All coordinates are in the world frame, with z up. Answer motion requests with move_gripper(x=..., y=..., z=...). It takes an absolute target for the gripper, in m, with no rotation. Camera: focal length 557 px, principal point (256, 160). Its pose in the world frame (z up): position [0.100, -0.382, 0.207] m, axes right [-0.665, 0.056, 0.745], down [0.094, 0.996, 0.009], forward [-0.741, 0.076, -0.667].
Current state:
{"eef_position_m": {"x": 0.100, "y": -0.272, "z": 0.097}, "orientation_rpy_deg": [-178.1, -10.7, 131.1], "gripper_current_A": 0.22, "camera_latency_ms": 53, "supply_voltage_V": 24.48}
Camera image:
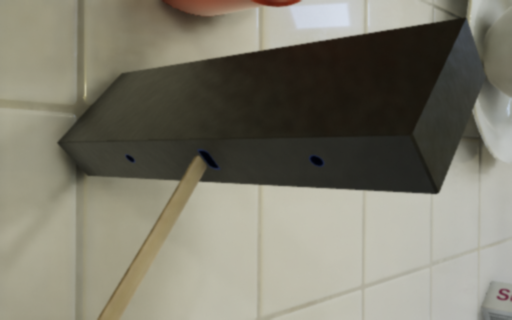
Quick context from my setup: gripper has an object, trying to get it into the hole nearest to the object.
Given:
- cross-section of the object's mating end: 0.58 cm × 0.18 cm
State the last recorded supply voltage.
24.48 V
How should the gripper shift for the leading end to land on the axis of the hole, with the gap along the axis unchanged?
move_gripper(x=0.099, y=-0.270, z=0.097)
